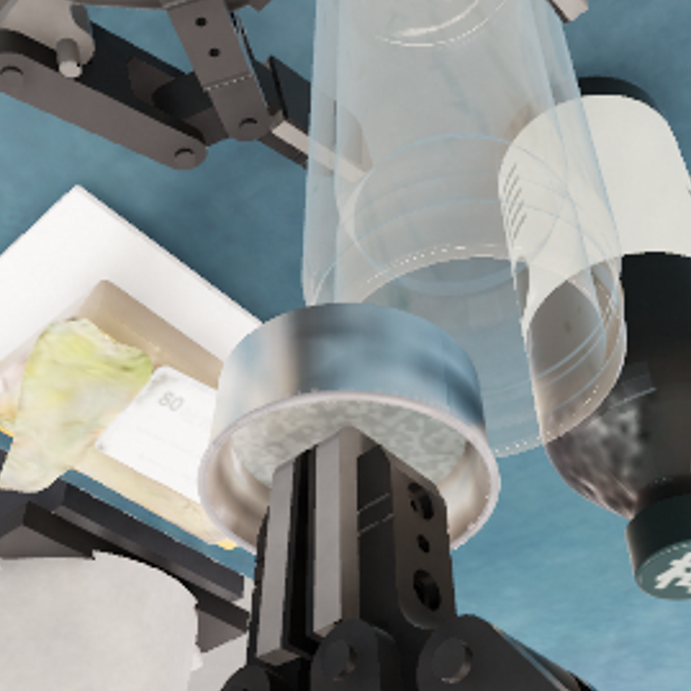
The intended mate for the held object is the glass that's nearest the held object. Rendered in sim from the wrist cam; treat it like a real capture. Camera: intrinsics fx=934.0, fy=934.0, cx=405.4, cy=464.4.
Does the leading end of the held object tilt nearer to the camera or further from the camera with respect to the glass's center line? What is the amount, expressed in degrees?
0 deg

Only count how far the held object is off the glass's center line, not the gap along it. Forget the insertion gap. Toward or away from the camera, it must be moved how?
Away from the camera

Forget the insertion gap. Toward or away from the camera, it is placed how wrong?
Too much toward the camera

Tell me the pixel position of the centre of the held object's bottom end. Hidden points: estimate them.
[350, 399]

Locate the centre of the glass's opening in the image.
[469, 367]

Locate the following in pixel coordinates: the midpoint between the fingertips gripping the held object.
[350, 501]

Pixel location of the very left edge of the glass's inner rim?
[331, 375]

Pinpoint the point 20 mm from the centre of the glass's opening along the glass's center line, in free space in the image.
[477, 446]

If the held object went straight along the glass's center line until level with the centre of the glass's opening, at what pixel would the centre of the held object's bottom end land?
[350, 348]

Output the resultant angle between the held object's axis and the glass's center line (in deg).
0 deg
